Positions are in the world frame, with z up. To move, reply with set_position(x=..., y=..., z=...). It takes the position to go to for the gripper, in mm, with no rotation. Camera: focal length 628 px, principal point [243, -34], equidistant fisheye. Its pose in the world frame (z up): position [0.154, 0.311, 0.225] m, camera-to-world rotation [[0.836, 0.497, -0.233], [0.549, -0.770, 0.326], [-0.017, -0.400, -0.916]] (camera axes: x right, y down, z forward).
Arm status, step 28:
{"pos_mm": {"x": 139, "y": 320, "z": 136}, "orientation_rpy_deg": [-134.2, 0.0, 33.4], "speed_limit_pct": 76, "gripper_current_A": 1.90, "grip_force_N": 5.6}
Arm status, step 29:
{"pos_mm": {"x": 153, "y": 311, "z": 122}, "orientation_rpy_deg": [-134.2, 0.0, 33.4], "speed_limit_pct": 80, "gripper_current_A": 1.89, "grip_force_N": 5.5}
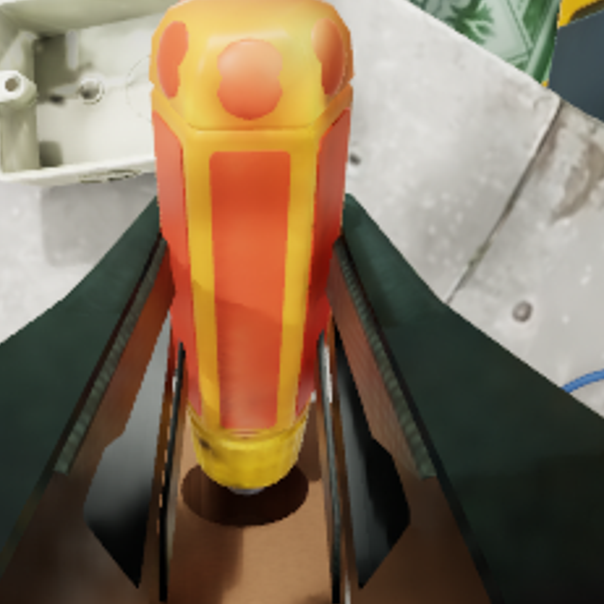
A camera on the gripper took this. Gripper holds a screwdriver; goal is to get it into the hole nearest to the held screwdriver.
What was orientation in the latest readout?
[-134.2, 0.0, 33.4]
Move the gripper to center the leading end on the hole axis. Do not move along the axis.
set_position(x=153, y=311, z=123)
